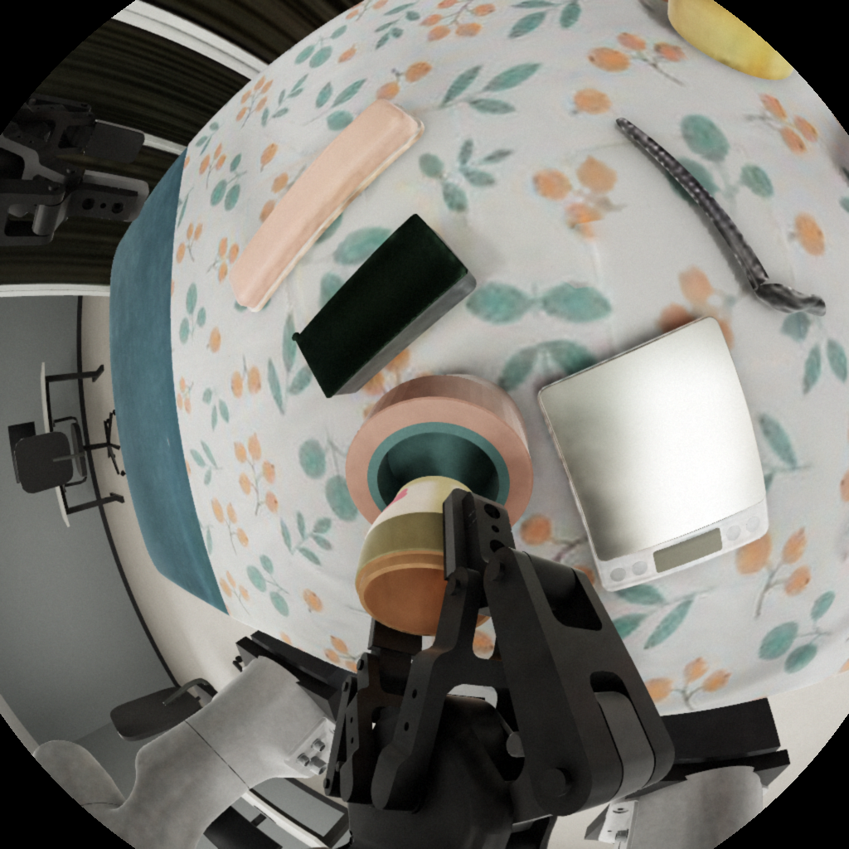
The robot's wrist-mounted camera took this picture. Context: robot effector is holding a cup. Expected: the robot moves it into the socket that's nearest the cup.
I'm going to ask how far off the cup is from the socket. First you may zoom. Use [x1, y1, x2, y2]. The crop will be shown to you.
[310, 380, 640, 710]
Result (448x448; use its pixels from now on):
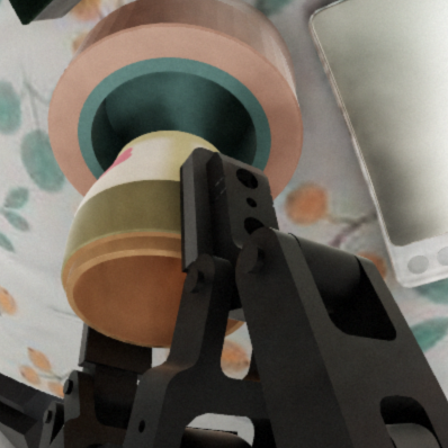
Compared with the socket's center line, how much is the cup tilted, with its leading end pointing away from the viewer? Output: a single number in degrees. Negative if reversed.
-2.1
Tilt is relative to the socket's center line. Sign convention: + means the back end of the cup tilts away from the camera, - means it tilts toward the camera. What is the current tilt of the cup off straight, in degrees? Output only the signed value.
+2.1
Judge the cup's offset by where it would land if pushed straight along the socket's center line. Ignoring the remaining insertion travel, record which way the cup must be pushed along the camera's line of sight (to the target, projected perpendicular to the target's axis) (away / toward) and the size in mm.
Toward, 10.5 mm
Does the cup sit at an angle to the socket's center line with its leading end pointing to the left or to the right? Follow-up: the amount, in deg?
left, 2.1°
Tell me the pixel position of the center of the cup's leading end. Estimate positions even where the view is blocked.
(171, 174)
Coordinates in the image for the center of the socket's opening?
(172, 145)
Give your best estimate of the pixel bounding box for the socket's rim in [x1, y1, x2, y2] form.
[91, 71, 256, 206]
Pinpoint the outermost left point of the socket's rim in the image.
(91, 133)
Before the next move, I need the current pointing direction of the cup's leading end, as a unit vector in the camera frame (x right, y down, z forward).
[0.09, -0.48, 0.88]
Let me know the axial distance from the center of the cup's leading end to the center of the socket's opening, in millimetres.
3.0 mm
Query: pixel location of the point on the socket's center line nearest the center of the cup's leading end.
(172, 150)
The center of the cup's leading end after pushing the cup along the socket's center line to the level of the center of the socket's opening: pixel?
(171, 168)
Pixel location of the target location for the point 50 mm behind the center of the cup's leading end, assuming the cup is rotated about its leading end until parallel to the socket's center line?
(154, 285)
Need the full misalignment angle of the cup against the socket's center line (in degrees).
3.0°
